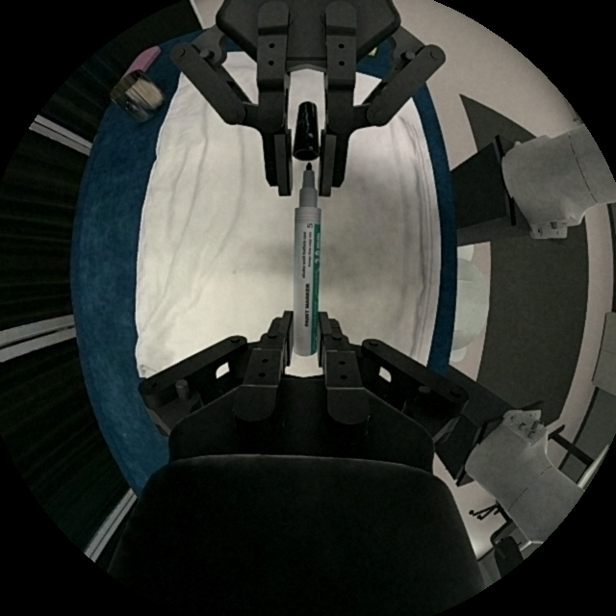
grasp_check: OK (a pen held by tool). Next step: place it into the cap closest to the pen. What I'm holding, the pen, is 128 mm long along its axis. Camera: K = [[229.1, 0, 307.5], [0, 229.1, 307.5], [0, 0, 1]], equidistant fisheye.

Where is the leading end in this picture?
[309, 162]

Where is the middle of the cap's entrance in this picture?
[306, 155]

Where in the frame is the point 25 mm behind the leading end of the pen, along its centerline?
[308, 198]

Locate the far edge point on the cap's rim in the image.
[305, 159]

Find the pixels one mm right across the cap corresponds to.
1.7

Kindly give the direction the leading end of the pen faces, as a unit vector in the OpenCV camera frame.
[0.02, -0.96, -0.28]

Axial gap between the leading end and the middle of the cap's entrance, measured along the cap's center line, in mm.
1.1 mm

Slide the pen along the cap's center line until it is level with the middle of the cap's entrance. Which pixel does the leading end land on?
[309, 161]

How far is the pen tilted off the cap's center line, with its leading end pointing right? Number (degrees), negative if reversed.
0

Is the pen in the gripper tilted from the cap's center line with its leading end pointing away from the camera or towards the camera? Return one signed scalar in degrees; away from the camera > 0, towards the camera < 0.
-9

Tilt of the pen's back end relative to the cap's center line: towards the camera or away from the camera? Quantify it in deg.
9° away

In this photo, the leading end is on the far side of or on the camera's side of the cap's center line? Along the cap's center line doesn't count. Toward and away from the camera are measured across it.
Far side

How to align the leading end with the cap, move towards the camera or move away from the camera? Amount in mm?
7.6 mm towards

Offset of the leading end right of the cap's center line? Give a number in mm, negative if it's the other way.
2.1

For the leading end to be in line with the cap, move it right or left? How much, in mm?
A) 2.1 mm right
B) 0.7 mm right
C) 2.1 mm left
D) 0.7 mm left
C
